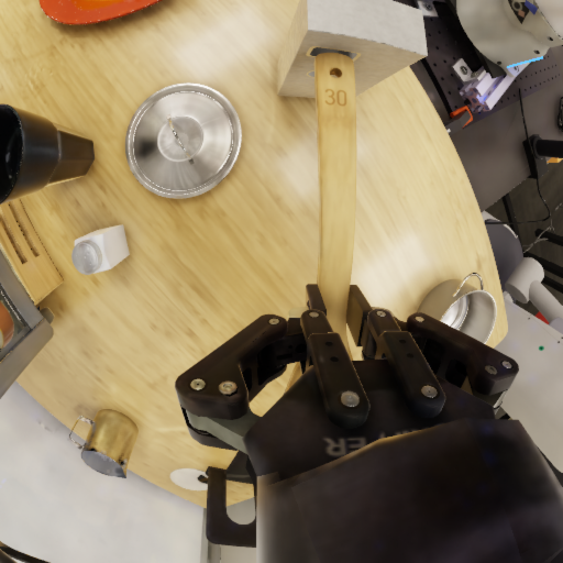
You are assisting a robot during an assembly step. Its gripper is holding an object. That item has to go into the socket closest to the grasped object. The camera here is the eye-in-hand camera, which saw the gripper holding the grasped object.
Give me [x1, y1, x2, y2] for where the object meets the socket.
[240, 30, 390, 180]
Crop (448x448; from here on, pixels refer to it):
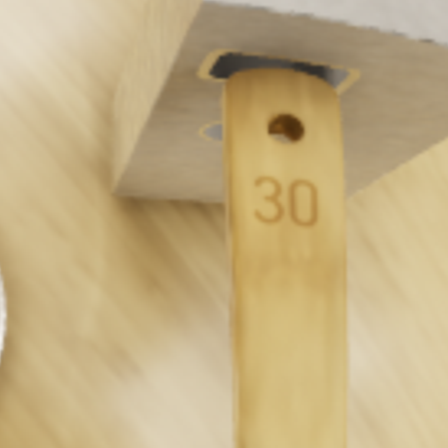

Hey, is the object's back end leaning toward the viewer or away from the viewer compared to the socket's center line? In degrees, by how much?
Toward, 8 degrees

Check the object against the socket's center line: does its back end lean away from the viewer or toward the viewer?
Toward

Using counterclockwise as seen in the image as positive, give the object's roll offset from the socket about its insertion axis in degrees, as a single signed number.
7

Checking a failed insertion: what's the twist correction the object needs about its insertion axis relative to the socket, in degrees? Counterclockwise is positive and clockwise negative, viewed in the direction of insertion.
-7°

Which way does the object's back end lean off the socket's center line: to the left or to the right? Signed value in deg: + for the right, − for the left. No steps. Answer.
1

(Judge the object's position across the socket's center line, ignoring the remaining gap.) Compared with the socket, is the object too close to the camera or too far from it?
Too close

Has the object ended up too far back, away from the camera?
No

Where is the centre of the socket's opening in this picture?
[278, 72]

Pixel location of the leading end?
[278, 75]

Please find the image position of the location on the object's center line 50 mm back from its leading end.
[285, 276]

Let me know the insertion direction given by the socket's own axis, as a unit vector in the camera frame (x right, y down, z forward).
[0.00, -0.93, -0.36]

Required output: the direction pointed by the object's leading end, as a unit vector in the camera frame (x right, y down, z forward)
[0.01, -0.98, -0.22]

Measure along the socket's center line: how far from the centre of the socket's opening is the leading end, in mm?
2.5 mm

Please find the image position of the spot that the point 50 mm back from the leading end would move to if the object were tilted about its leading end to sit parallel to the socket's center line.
[280, 285]

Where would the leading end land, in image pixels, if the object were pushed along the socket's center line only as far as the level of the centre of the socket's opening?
[278, 65]

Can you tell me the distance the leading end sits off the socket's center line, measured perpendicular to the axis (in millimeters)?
3.8 mm
